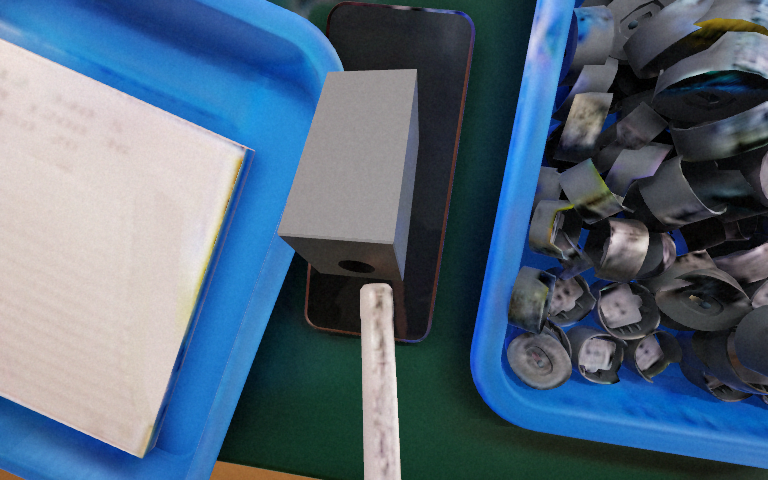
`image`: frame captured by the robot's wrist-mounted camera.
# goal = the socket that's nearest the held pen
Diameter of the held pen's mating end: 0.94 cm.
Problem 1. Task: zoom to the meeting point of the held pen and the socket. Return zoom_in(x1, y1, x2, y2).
zoom_in(210, 170, 450, 410)
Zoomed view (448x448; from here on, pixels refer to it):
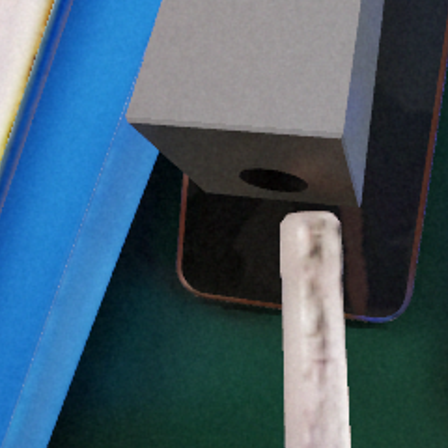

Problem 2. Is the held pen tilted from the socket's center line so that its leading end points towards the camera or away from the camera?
Towards

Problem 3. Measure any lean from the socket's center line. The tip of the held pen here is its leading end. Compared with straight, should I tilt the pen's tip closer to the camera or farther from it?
Farther from the camera.

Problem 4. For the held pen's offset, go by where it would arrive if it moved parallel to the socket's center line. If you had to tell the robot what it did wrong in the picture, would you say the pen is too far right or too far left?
I'd say it's too far right.

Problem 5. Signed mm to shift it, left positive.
6.3 mm

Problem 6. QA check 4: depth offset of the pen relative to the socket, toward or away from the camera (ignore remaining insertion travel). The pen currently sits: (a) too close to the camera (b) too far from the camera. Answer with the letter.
a

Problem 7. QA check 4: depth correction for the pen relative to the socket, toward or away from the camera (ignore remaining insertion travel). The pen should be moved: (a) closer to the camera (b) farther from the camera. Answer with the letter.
b

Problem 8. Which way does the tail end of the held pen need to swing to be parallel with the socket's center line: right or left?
Left

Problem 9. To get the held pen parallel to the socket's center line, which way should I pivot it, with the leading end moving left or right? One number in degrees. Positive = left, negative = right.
-11

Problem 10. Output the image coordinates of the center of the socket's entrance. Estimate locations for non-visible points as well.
[273, 180]

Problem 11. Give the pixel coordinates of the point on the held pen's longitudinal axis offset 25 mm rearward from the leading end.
[315, 397]

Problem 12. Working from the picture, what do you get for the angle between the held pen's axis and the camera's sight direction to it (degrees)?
83°

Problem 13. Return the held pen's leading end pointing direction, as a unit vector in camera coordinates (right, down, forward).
[-0.04, -0.96, 0.27]

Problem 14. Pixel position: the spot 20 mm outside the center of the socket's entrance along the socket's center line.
[248, 314]

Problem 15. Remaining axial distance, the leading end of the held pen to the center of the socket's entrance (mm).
4.8 mm

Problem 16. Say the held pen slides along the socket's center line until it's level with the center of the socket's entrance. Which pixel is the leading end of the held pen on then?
[314, 183]

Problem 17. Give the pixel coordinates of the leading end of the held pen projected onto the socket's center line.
[268, 210]
